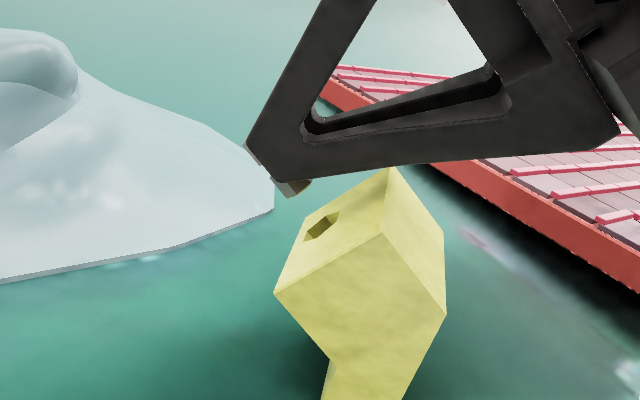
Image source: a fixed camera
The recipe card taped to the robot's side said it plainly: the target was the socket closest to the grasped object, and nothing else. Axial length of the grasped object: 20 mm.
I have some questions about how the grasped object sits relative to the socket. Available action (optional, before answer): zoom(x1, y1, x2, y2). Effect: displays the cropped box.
zoom(280, 170, 380, 270)
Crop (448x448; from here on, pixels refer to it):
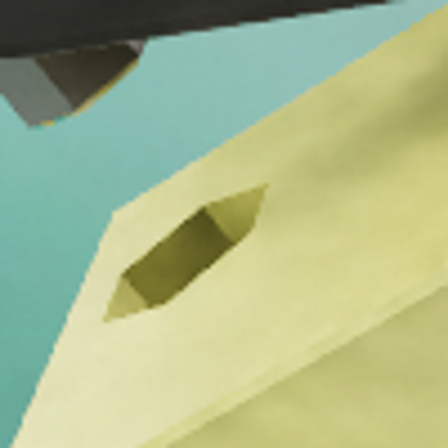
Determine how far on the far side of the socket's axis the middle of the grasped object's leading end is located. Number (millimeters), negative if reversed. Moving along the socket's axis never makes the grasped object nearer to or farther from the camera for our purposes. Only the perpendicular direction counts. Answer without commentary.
1.4
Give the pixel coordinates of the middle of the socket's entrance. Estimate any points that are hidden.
(184, 253)
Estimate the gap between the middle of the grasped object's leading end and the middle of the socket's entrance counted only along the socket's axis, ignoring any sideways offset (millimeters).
11.4
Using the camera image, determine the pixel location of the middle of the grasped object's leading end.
(98, 83)
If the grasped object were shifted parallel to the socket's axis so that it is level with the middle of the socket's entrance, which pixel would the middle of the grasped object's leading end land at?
(211, 223)
